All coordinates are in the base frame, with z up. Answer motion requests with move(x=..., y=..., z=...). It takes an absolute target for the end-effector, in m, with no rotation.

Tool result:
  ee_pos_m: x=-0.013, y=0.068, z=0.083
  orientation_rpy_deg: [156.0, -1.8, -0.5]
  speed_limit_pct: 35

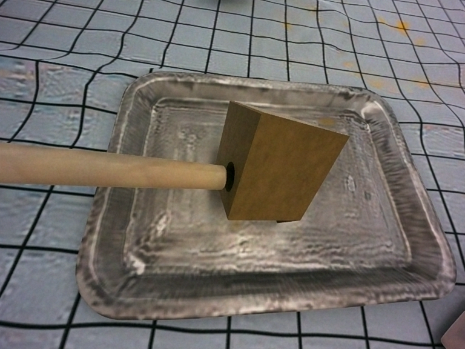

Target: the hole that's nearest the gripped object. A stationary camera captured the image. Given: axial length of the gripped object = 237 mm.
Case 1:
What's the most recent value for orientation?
[156.0, -1.8, -0.5]
